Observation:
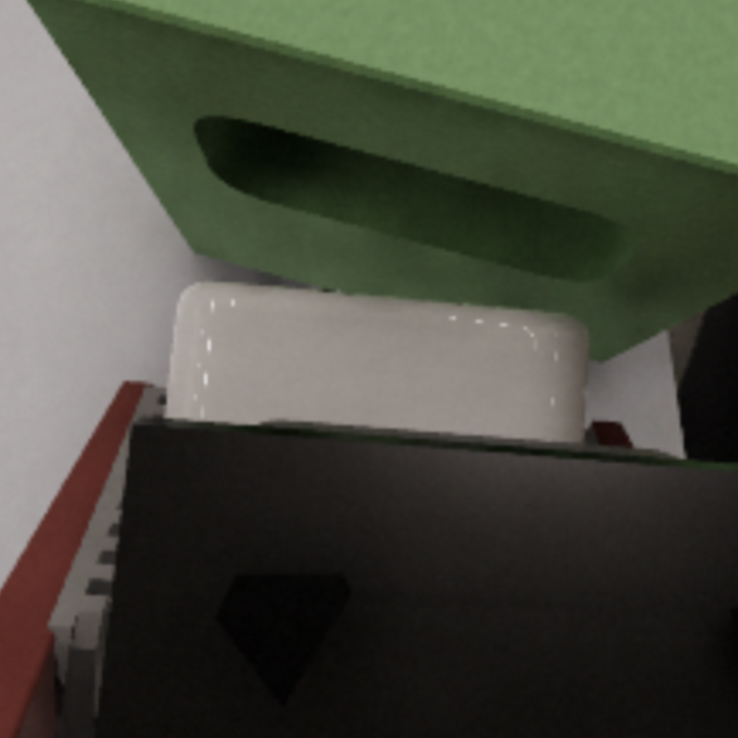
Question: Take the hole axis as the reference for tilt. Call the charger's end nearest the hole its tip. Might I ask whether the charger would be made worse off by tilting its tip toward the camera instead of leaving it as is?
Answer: Yes
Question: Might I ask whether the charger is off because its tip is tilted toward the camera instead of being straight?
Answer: Yes
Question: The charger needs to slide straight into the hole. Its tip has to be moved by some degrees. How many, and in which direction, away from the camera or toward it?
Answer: 11 degrees, away from the camera.
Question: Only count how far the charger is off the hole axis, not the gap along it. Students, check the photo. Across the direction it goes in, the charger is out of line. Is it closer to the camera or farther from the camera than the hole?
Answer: Farther
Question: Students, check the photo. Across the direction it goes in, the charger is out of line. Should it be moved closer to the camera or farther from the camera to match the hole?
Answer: Closer
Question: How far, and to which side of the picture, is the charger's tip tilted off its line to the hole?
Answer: 10° to the left
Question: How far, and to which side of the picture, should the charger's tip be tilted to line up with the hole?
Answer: 10° to the right
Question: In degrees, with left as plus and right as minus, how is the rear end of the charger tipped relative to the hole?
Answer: -10°
